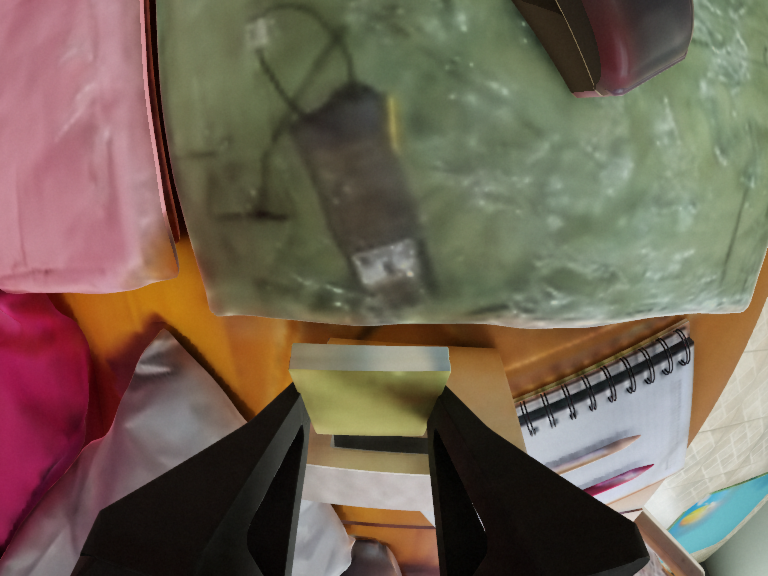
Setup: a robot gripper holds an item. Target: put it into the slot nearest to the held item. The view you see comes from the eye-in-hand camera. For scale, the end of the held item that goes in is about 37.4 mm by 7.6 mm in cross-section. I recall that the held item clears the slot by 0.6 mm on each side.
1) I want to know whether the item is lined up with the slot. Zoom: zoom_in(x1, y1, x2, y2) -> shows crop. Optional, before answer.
zoom_in(240, 250, 490, 500)
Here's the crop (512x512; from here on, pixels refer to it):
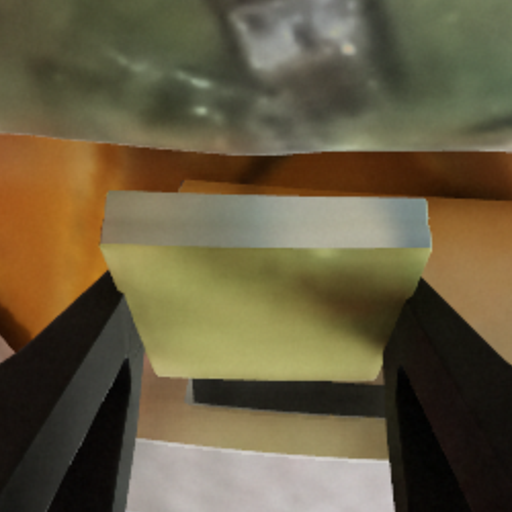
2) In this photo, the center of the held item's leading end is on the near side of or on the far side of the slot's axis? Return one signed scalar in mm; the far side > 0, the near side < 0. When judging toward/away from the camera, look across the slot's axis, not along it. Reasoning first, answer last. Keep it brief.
Leading end at [266, 361], slot at [291, 396]
Gap along the axis ≈ 12.6 mm
Pushed straight in, it lands at [265, 406]
Its miss has a component of 11.7 px to the near side
Scale that way ≈ 4.12 px/mm
Offset = 11.7 / 4.12 = 2.8 mm
=> -2.8
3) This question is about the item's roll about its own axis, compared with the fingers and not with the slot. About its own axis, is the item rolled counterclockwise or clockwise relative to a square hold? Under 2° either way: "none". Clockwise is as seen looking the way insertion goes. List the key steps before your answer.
Across its leading end, its midline runs from [157, 357] to [375, 361]
Square in the fingers, that would run from [157, 356] to [375, 361]
So it's rolled about 0°
=> none
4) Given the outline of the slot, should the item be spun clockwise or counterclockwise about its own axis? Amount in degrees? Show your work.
Across its leading end, its midline runs from [157, 357] to [375, 361]
Matched to the slot, that would run from [158, 348] to [375, 370]
So it's rolled about 5° counterclockwise
=> Clockwise, 5°
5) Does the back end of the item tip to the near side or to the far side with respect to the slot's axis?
Near side
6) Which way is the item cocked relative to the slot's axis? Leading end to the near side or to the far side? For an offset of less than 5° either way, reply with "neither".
Far side
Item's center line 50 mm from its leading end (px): [267, 226]
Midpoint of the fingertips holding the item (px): [265, 295]
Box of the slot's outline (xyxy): [183, 369, 396, 420]
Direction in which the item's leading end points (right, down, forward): [-0.03, 0.62, 0.78]
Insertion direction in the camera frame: [-0.04, 0.89, 0.45]
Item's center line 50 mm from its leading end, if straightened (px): [273, 104]
